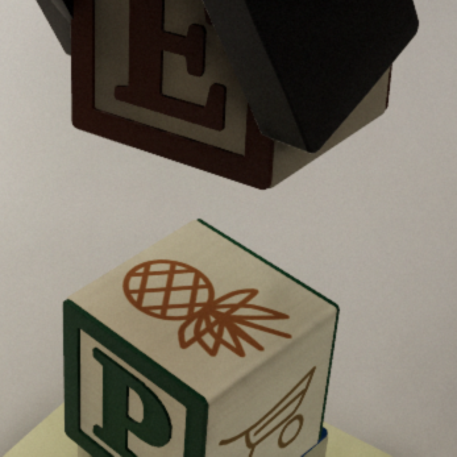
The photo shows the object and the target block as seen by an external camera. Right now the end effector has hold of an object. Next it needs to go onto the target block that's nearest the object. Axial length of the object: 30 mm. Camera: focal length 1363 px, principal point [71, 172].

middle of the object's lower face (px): [231, 120]
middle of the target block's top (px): [200, 301]
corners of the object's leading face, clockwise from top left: [70, 128], [201, 61], [388, 113], [268, 193]
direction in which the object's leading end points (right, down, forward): [0.01, 0.90, 0.44]
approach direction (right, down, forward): [0.01, 0.80, 0.59]
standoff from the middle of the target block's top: 37 mm
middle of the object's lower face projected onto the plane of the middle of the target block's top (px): [215, 333]
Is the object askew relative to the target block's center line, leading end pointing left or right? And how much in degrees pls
1° right
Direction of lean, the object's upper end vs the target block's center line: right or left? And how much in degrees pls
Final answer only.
1° left
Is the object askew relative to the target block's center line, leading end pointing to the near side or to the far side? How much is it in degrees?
10° to the near side
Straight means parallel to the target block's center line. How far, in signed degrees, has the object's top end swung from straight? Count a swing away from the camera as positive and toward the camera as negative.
+10°
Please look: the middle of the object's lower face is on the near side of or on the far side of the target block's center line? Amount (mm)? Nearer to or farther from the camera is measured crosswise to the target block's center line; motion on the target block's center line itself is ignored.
7 mm to the near side
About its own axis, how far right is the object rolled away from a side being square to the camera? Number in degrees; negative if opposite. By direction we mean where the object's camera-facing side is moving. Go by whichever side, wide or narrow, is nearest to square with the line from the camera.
-32
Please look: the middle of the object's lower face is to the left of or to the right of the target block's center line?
right
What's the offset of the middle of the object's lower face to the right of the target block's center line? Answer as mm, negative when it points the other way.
2
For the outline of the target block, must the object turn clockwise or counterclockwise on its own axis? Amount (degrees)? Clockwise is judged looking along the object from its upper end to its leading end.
9° clockwise
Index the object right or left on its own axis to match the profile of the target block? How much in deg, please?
9° left
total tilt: 10°
